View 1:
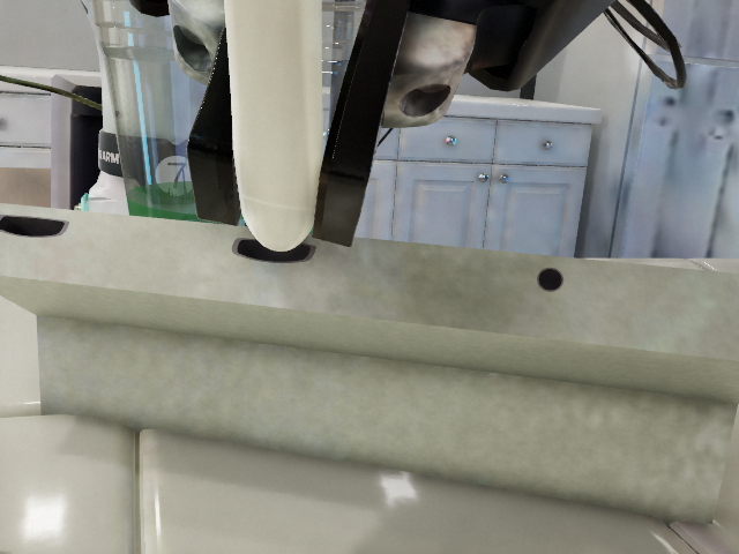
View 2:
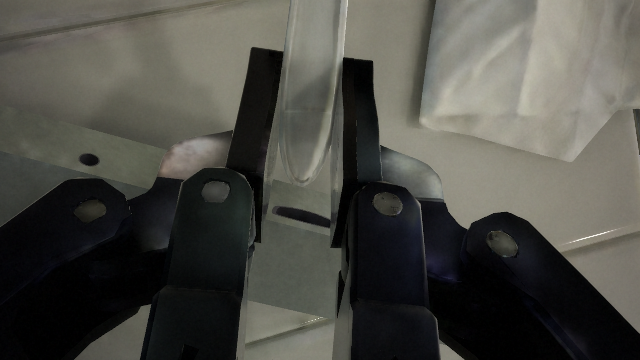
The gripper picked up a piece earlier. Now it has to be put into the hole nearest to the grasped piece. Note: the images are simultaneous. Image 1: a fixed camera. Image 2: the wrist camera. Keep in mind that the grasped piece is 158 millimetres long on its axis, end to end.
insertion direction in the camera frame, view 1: [0.14, 0.35, 0.93]
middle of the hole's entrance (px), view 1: (272, 251)
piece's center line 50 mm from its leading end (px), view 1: (276, 99)
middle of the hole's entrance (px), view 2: (304, 216)
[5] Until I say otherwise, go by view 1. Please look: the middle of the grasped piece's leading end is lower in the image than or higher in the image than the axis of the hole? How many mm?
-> lower, 2.7 mm
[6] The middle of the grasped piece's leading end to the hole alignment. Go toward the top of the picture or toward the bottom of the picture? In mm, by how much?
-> up, 2.7 mm
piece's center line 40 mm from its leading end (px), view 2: (316, 40)
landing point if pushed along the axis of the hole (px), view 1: (288, 263)
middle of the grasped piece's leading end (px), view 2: (300, 184)
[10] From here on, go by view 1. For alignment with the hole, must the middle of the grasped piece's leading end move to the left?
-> yes
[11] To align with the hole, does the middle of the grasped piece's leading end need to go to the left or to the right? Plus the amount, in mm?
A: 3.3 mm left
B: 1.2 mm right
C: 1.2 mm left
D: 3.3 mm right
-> A
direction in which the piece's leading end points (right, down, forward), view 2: [-0.10, 0.75, 0.65]
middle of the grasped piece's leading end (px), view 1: (278, 247)
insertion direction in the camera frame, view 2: [-0.34, 0.73, 0.59]
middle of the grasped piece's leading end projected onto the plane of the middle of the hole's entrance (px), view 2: (290, 207)
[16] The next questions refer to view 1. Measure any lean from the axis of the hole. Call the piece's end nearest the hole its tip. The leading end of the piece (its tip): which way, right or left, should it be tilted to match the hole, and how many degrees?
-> Right, 14°
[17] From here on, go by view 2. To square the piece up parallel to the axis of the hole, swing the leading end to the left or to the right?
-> left
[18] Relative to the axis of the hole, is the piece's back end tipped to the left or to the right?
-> left
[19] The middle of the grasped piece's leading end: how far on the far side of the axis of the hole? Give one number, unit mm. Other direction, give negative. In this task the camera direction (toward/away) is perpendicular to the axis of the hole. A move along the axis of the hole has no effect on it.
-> 1.1
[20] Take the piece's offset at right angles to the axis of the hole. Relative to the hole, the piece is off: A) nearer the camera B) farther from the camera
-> B
